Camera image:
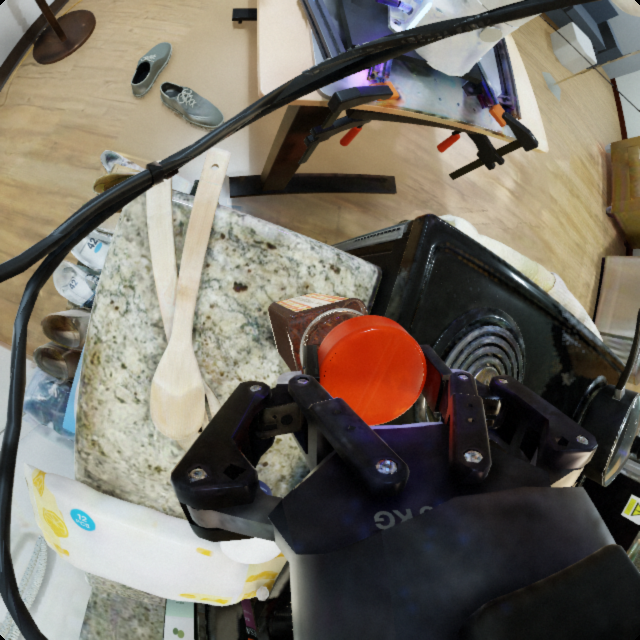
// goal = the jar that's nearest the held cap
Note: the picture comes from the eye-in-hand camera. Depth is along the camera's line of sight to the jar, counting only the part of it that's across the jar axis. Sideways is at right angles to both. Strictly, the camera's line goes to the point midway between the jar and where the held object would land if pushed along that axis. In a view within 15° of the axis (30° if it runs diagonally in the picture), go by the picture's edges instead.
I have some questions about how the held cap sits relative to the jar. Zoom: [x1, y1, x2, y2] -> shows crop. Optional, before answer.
[300, 280, 450, 430]
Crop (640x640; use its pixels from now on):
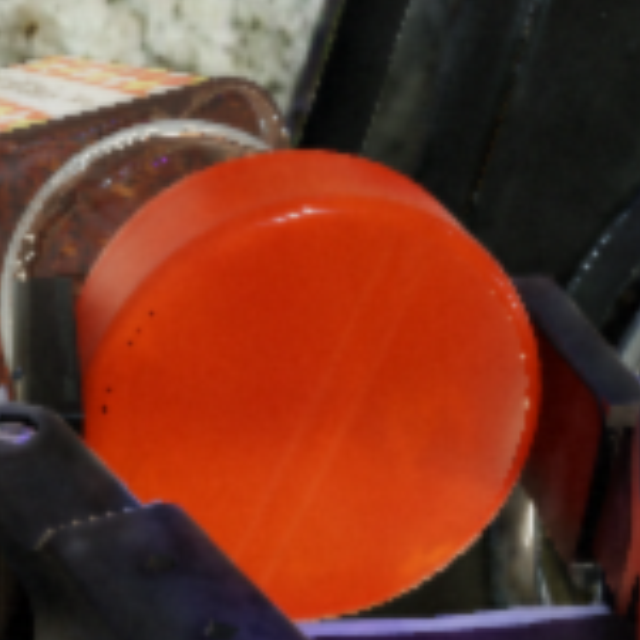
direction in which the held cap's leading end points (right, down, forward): [-0.06, -0.26, 0.96]
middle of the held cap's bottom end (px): [283, 356]
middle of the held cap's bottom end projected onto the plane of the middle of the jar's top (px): [249, 337]
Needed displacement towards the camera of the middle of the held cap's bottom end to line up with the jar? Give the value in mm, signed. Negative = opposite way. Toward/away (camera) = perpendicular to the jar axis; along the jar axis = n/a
+3.2
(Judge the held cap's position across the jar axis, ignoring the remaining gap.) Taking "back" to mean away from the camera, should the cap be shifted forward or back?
forward
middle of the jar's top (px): [228, 331]
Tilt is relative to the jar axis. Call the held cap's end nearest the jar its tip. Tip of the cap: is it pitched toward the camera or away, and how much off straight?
Away, 7°
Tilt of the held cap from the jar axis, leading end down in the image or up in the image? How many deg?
14 degrees up
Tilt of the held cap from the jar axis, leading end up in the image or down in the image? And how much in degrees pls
14 degrees up
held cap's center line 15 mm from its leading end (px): [307, 406]
